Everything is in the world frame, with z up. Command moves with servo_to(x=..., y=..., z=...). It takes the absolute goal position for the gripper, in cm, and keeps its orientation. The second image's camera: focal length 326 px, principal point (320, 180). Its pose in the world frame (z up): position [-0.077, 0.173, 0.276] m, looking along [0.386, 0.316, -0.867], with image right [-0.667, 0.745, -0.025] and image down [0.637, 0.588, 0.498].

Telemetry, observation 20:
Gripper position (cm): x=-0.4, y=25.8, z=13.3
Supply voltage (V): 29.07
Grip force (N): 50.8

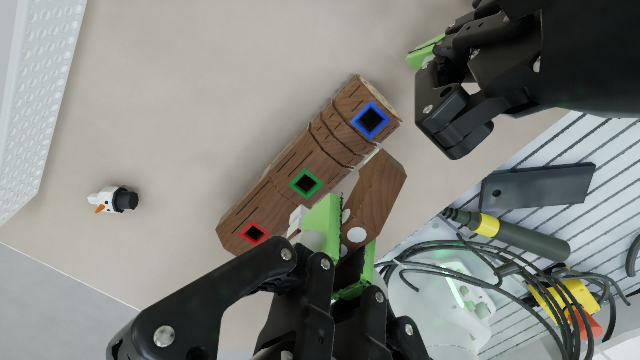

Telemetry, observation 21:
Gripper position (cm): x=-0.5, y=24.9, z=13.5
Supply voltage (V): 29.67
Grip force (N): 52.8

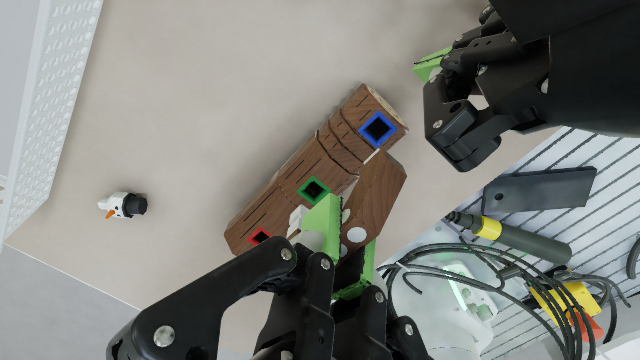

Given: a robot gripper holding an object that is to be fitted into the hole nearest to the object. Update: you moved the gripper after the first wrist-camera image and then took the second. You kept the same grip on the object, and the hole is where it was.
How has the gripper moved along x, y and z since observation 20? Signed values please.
x=-0.1, y=-0.9, z=0.2
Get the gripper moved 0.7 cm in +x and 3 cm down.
servo_to(x=0.2, y=24.9, z=10.5)
